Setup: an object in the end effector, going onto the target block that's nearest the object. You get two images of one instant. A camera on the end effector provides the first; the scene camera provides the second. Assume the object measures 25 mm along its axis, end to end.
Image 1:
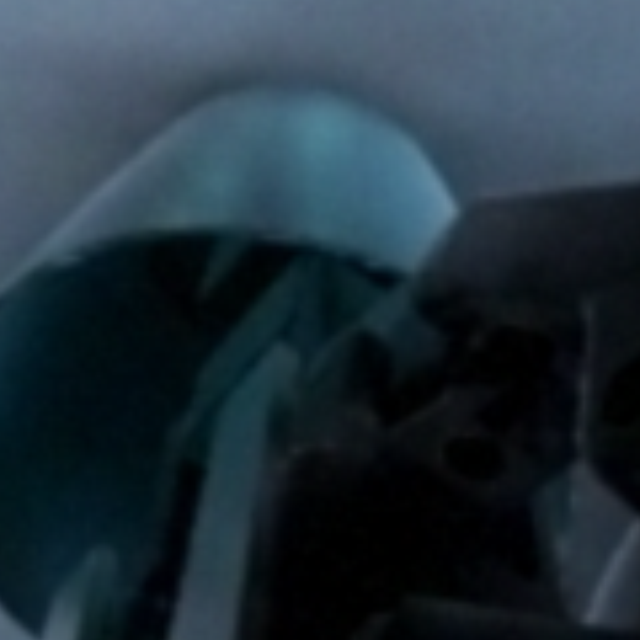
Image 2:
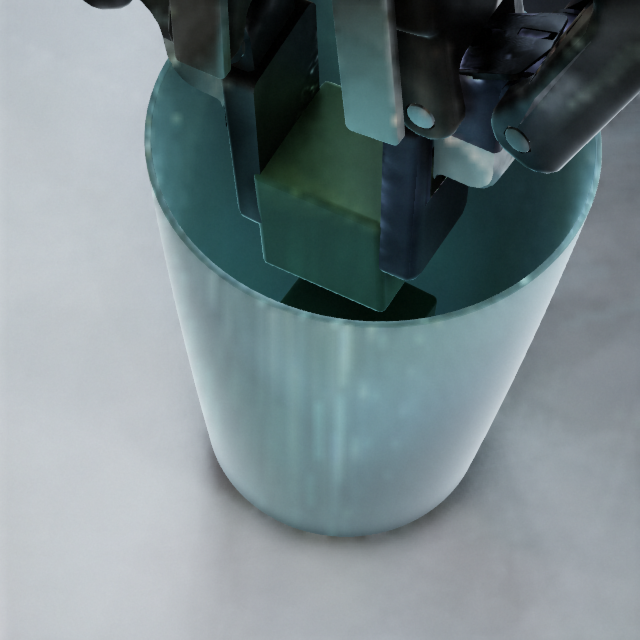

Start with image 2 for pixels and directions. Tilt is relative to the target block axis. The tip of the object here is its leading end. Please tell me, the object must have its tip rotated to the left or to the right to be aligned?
To the left.
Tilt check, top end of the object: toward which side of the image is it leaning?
Left
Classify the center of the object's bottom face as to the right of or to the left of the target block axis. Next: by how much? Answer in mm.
0.0 mm
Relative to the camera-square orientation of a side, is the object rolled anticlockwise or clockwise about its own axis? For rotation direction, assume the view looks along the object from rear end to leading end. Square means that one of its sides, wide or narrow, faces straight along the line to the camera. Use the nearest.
clockwise
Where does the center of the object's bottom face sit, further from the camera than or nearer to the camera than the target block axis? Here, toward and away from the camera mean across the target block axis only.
further
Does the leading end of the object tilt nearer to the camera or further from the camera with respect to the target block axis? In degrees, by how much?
1 deg further
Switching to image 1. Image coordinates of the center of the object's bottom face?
(318, 359)
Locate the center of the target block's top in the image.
(303, 299)
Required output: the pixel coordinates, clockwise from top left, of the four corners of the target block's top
(290, 196), (415, 291), (315, 394), (194, 307)
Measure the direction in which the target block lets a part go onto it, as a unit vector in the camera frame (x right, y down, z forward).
[0.07, -0.46, 0.88]
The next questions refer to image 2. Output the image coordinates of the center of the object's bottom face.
(356, 240)
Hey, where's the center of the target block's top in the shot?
(349, 312)
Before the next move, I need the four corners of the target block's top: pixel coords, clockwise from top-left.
(324, 239), (440, 295), (374, 389), (256, 329)
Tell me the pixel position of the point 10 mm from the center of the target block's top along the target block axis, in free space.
(352, 280)
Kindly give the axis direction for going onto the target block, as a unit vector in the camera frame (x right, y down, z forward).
[-0.05, 0.59, 0.80]
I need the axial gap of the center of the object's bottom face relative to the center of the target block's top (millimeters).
17.4
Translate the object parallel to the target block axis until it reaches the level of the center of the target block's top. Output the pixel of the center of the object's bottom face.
(350, 297)
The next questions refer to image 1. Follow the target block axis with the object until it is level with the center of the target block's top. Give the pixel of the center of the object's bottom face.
(324, 304)
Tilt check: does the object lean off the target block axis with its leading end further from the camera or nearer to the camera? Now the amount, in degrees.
6 deg further
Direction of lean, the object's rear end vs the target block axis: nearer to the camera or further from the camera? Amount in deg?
6 deg nearer
